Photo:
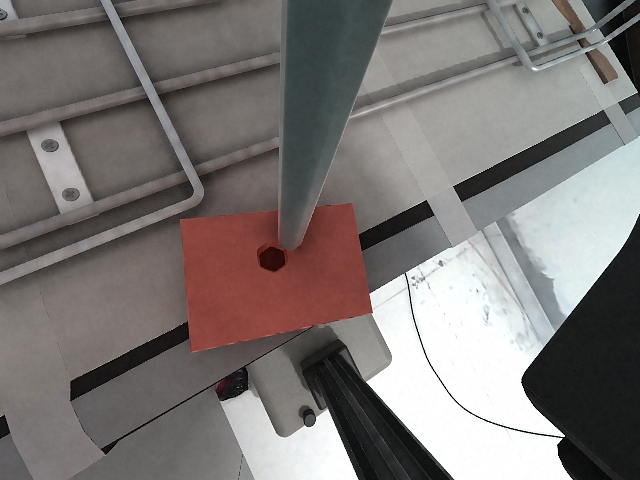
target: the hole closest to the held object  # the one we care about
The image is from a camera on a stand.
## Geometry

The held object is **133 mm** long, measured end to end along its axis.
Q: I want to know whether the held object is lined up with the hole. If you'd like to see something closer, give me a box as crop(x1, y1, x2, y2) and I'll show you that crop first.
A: crop(230, 180, 330, 280)
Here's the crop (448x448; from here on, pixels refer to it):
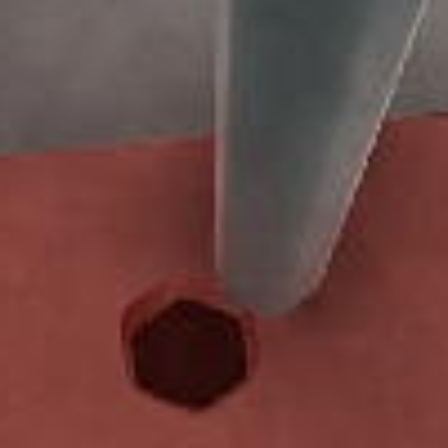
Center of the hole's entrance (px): (190, 339)
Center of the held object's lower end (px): (267, 266)
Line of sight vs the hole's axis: 5°
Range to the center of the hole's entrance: 8.5 cm
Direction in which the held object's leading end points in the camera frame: [-0.18, 0.29, 0.94]
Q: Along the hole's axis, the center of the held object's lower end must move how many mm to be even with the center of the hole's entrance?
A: Can't tell exactly from nearly end-on: roughly 1 to 12 mm. A side view would help.
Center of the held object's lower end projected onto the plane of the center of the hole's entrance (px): (263, 275)
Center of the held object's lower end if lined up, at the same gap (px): (190, 334)
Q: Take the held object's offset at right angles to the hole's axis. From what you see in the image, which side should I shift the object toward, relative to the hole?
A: The left
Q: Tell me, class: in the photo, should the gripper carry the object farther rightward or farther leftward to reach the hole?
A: It should carry it farther leftward.
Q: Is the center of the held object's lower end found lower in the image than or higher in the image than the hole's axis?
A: Higher
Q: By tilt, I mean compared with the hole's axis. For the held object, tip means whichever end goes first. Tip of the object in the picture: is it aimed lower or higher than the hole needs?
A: lower
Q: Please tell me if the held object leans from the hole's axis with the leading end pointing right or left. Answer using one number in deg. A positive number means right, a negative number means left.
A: 1
